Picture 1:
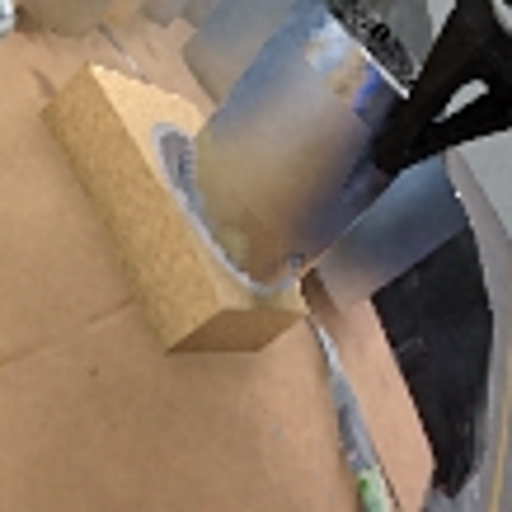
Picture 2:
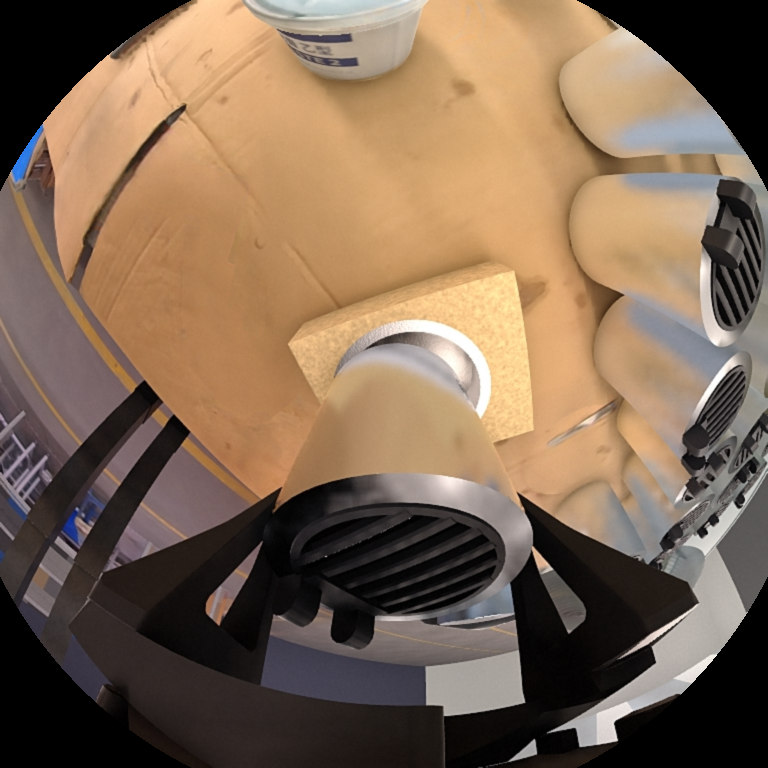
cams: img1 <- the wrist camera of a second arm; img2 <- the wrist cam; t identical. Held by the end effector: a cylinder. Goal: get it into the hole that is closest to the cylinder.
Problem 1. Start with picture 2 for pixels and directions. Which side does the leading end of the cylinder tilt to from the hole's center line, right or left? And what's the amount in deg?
left, 1 degree
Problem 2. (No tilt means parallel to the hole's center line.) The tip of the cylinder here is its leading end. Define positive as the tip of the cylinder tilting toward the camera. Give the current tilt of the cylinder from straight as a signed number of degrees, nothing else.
-9
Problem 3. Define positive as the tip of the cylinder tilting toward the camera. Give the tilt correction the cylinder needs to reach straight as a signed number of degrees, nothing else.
9
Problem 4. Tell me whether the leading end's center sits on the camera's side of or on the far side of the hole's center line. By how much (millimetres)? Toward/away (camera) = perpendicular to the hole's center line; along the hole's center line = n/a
far side, 4.6 mm
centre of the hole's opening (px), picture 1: [217, 204]
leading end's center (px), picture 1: [240, 215]
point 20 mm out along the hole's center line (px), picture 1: [246, 178]
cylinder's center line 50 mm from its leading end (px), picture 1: [305, 141]
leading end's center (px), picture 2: [396, 410]
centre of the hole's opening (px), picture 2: [412, 396]
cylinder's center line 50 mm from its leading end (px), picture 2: [397, 462]
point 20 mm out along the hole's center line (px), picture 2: [414, 416]
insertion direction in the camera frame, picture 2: [0.03, -0.52, 0.86]
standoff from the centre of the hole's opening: 7.2 mm
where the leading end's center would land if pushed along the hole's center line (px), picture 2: [396, 404]
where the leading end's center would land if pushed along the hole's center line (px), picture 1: [229, 224]
